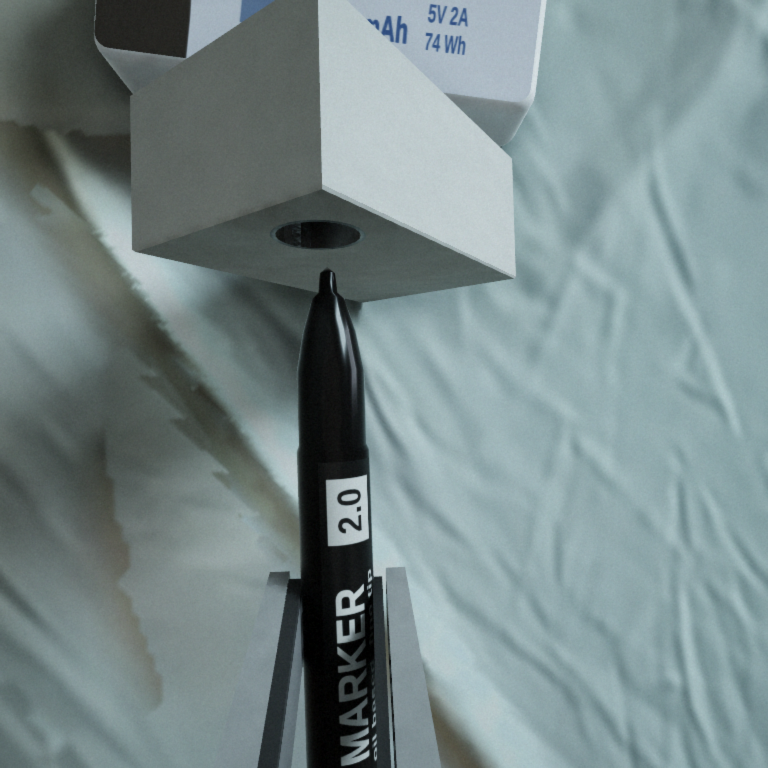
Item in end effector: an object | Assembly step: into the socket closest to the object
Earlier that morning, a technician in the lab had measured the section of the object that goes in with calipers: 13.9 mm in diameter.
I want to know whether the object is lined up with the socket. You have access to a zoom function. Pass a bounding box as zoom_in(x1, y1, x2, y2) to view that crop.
zoom_in(130, 150, 490, 510)
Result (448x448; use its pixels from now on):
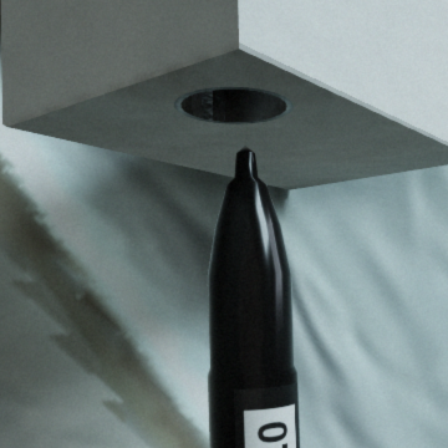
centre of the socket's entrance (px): (234, 107)
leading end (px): (245, 145)
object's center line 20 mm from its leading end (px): (249, 264)
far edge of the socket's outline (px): (235, 122)
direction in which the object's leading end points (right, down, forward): [-0.03, -1.00, 0.02]
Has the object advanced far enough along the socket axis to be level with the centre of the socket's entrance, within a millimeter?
no
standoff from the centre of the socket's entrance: 6 mm
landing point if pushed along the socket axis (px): (244, 108)
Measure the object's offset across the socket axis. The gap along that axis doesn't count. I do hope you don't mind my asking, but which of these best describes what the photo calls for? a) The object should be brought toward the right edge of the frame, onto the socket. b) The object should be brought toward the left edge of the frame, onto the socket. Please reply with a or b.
b
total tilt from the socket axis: 1°
